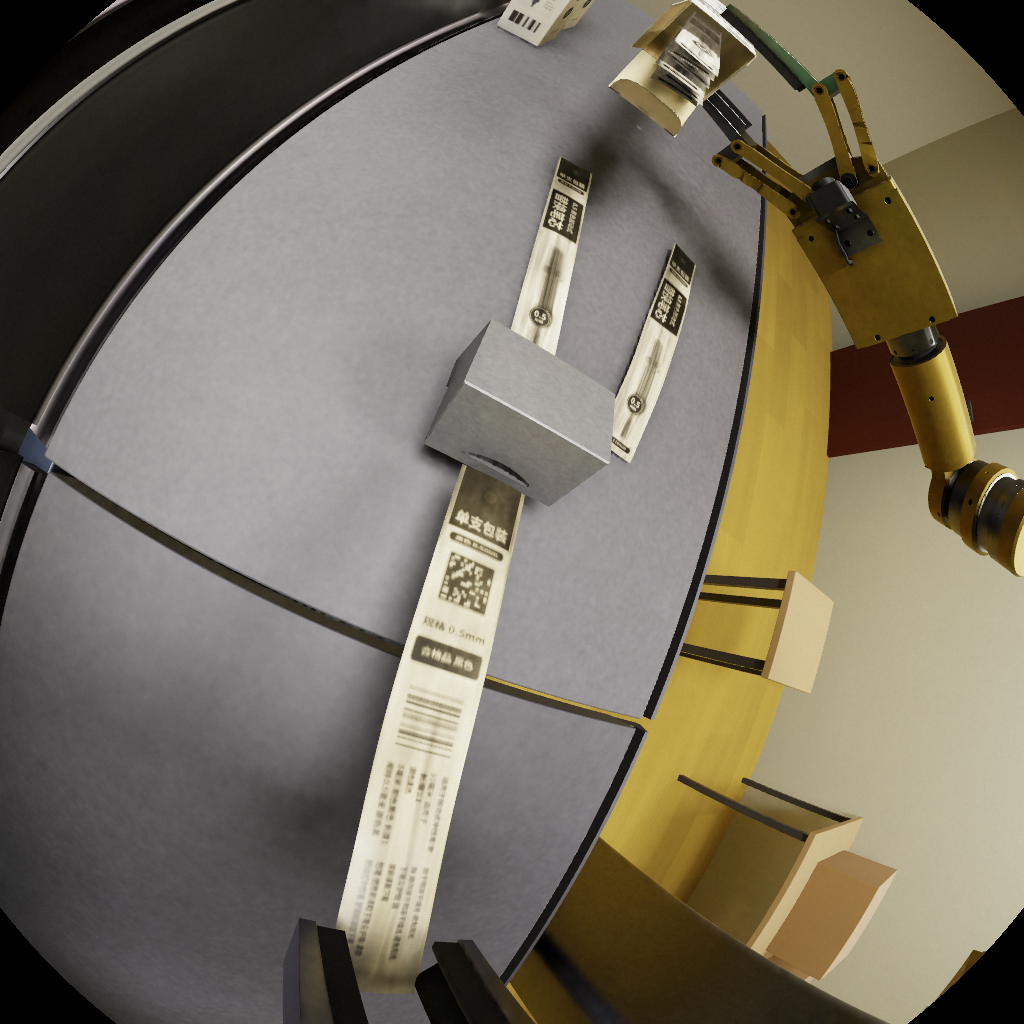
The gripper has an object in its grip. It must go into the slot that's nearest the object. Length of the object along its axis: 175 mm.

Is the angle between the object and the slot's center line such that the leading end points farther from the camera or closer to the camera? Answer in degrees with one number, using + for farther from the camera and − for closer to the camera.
1
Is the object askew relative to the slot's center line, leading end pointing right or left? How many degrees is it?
left, 1 degree
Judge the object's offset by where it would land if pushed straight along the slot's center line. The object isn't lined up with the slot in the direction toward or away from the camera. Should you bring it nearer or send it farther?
Farther
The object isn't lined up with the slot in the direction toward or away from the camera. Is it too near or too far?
Too near
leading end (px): [495, 479]
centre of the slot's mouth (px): [497, 466]
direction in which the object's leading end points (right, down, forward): [0.19, -0.81, 0.55]
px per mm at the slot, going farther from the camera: 1.6
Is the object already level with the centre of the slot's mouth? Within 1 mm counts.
no
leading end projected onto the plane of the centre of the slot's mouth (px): [501, 457]
